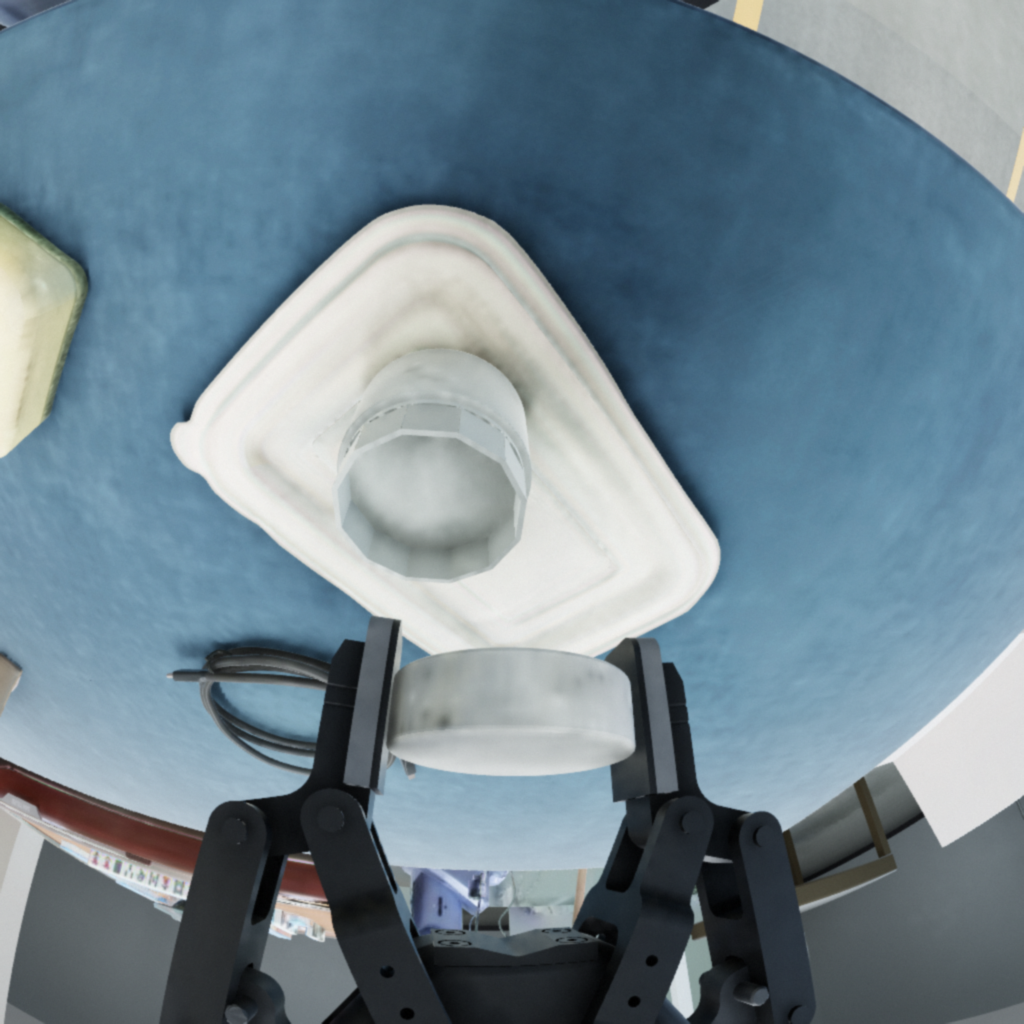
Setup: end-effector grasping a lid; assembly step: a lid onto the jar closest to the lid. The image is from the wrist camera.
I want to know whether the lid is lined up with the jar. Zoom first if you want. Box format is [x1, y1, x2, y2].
[250, 260, 780, 790]
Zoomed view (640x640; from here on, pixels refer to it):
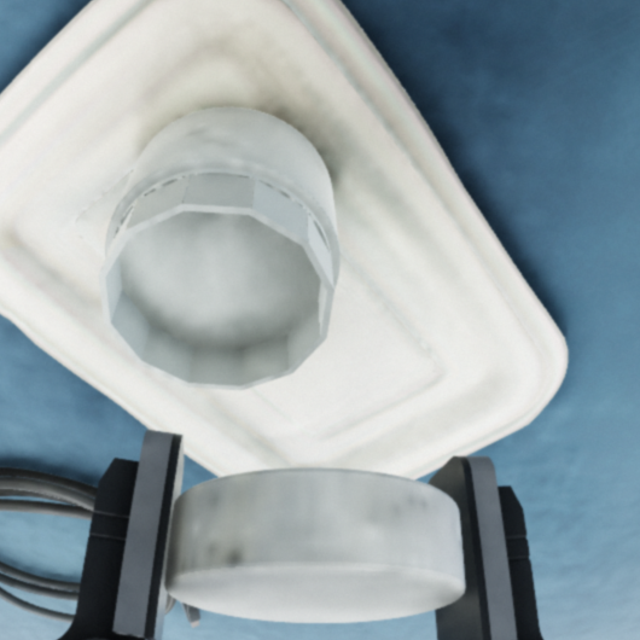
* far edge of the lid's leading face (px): [306, 555]
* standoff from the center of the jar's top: 33 mm
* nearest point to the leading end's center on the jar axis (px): [198, 437]

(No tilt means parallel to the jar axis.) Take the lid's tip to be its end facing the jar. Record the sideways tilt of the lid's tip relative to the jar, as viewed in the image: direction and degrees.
Right, 2°

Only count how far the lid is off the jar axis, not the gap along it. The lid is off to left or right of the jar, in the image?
Right

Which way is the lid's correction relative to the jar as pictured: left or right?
Left
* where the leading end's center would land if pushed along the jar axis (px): [309, 394]
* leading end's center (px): [315, 520]

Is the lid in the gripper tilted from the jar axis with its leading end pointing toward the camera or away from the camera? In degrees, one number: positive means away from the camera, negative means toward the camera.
-14

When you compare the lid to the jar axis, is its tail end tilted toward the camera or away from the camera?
away

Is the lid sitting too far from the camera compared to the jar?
Yes

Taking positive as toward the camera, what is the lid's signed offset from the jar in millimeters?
-24 mm
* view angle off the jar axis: 39°
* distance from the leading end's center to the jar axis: 32 mm
